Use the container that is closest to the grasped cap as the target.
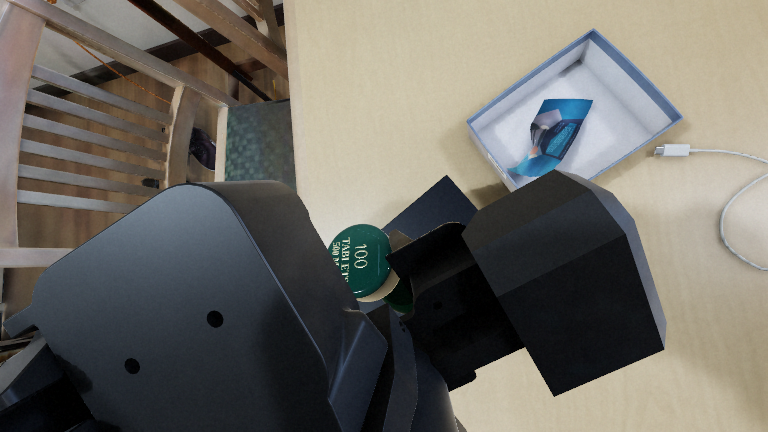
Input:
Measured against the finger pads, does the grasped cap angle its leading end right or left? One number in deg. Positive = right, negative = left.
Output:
0
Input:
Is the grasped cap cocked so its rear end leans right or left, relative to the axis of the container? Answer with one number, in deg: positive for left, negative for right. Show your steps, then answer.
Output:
Leading end at [369, 266]
10 mm back along its center line: [362, 262]
If it were straight, that would be at [364, 266]
The difference has a component of 2.0 px left
At about 1.76 px/mm, that's 2.0 / 1.76 = 1.1 mm
Its rear end leans asin(1.1 / 10) = 6° that way, so its leading end points right
So: 6
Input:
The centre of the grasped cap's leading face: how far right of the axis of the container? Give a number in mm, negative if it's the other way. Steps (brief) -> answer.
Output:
Leading end at [369, 266], container at [400, 280]
Gap along the axis ≈ 31.2 mm
Pushed straight on, it lands at [384, 265]
Its miss has a component of 16.1 px left
Scale that way ≈ 1.51 px/mm
Offset = 16.1 / 1.51 = 10.7 mm
So: -10.7
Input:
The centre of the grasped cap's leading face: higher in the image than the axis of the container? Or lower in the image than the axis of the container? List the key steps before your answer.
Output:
Leading end at [369, 266], container at [400, 280]
Gap along the axis ≈ 31.2 mm
Pushed straight on, it lands at [384, 265]
Its miss has a component of 15.3 px up in the image
Scale that way ≈ 1.57 px/mm
Offset = 15.3 / 1.57 = 9.7 mm
So: Higher
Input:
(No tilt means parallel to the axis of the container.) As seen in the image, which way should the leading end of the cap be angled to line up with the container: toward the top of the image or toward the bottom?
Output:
top
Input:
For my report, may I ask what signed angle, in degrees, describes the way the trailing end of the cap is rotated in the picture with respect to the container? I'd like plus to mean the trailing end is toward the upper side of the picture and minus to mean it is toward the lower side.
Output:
+14°
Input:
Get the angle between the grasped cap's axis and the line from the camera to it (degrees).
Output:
28
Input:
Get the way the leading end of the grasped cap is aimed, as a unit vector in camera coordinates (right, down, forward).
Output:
[0.37, 0.34, 0.86]
